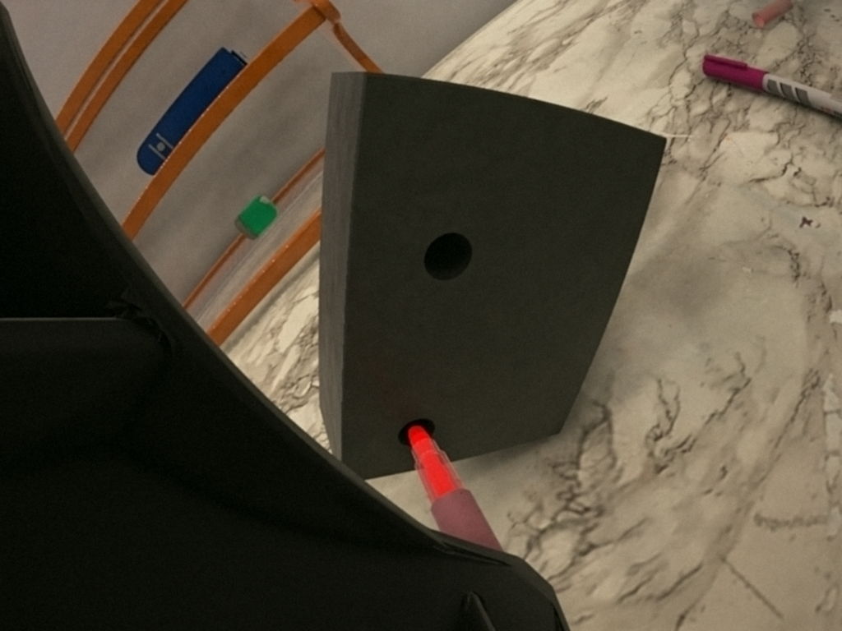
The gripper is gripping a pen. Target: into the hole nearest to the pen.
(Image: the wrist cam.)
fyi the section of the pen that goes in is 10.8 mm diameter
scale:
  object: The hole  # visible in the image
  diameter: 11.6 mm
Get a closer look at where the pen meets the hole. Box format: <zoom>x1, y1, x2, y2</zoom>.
<zoom>290, 300, 520, 530</zoom>
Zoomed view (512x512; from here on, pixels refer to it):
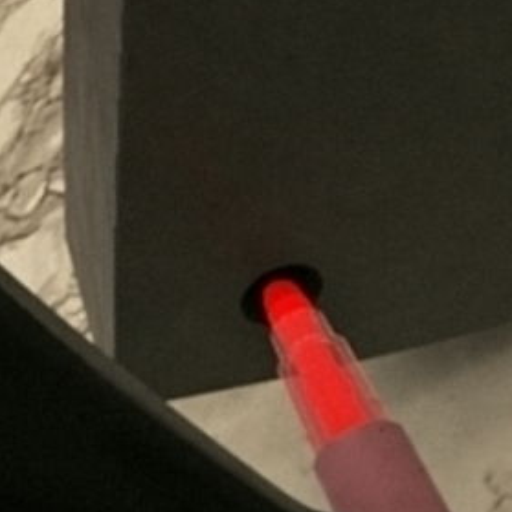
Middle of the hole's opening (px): [282, 295]
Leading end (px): [276, 283]
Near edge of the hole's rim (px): [269, 270]
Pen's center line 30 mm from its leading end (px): [373, 478]
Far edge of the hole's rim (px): [293, 318]
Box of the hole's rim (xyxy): [240, 264, 322, 324]
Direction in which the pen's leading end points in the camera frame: [-0.35, -0.52, 0.78]
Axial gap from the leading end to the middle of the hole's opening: 2.8 mm
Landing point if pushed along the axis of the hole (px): [268, 268]
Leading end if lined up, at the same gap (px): [289, 310]
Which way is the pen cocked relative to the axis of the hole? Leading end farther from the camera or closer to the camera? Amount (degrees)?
0°
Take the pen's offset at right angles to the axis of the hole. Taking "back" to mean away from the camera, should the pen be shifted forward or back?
back
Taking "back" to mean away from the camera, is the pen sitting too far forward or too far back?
too far forward
